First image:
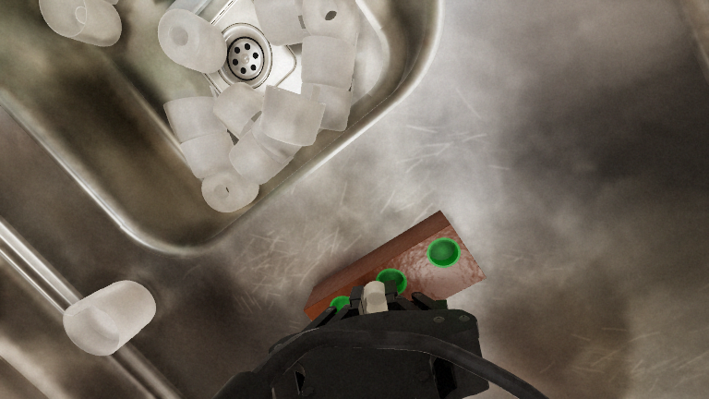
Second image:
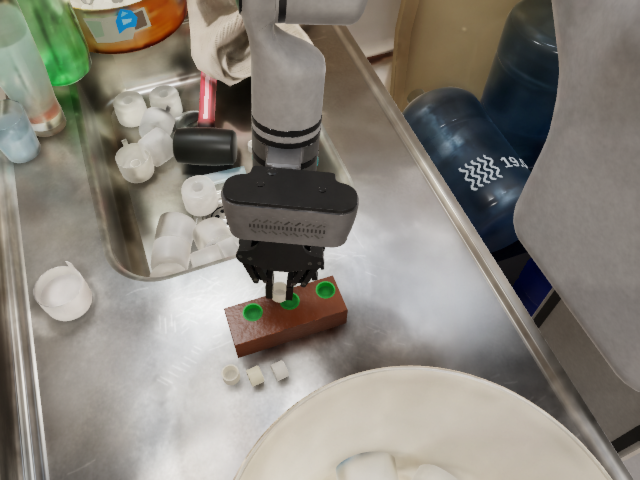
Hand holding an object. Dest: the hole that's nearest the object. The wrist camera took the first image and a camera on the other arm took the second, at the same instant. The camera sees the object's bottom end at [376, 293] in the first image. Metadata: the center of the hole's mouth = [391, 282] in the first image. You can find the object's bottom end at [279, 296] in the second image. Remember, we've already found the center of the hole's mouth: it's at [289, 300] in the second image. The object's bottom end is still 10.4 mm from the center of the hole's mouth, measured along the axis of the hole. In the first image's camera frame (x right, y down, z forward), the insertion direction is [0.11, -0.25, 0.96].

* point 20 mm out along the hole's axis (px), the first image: [392, 299]
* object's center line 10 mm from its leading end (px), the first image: [376, 300]
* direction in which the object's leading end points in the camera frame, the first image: [0.08, -0.12, 0.99]
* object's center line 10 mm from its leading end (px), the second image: [279, 290]
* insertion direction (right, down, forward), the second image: [-0.01, 0.56, 0.83]
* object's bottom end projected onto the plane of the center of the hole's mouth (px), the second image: [279, 300]
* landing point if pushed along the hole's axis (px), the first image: [376, 284]
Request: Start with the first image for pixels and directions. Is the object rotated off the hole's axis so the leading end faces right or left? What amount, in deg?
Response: left, 2°
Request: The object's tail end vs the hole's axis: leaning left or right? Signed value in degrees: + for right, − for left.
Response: 2
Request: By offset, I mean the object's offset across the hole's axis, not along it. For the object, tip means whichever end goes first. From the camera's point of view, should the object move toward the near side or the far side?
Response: Toward the near side.
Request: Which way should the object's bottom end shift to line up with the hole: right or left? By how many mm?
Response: right, 10.7 mm
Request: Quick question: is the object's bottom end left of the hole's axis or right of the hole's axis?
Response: left
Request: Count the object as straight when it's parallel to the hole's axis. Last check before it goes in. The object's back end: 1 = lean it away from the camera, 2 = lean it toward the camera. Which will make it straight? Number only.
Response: 1
